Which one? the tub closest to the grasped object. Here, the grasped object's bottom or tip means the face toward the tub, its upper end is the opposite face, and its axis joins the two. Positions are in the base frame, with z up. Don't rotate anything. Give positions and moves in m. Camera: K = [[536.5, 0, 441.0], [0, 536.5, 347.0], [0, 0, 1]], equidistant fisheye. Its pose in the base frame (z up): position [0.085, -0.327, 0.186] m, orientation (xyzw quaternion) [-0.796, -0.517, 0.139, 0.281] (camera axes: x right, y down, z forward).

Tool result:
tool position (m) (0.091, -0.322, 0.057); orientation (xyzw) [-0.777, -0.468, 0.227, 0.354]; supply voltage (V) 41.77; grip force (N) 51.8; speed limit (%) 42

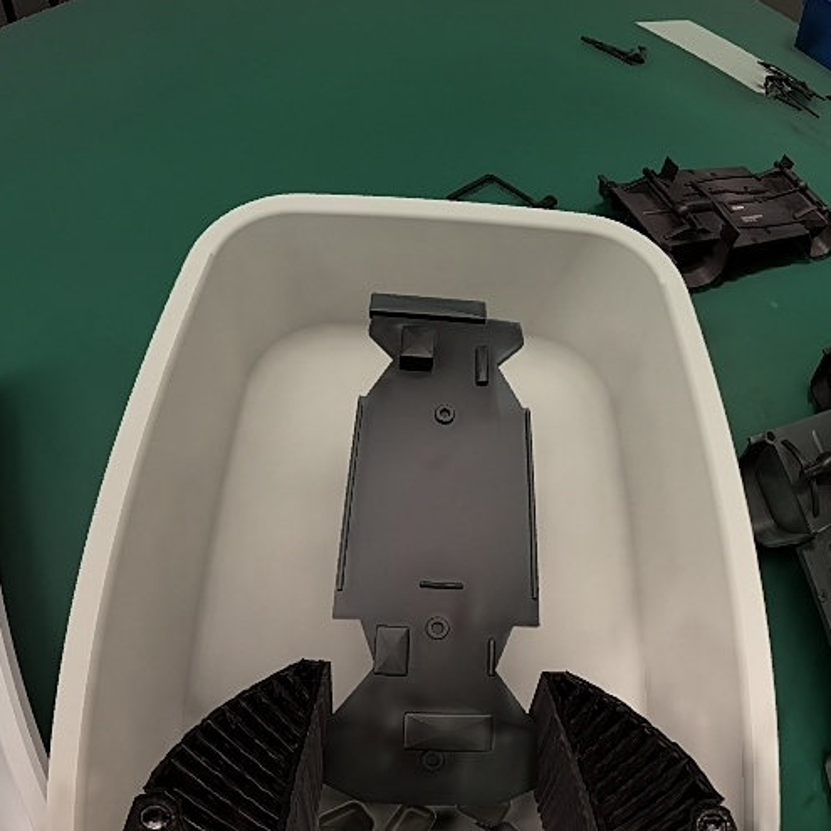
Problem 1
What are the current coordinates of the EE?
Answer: (0.091, -0.322, 0.057)

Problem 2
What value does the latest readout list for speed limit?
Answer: 42%

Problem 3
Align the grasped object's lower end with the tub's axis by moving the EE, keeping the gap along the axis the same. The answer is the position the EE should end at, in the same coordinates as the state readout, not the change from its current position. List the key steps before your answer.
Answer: Now at (0.091, -0.322, 0.057)
Move by (0.005, -0.005, 0.000)
x: 0.091 + 0.005 = 0.096
y: -0.322 - 0.005 = -0.327
z: 0.057 + 0.000 = 0.057
Final answer: (0.096, -0.327, 0.057)
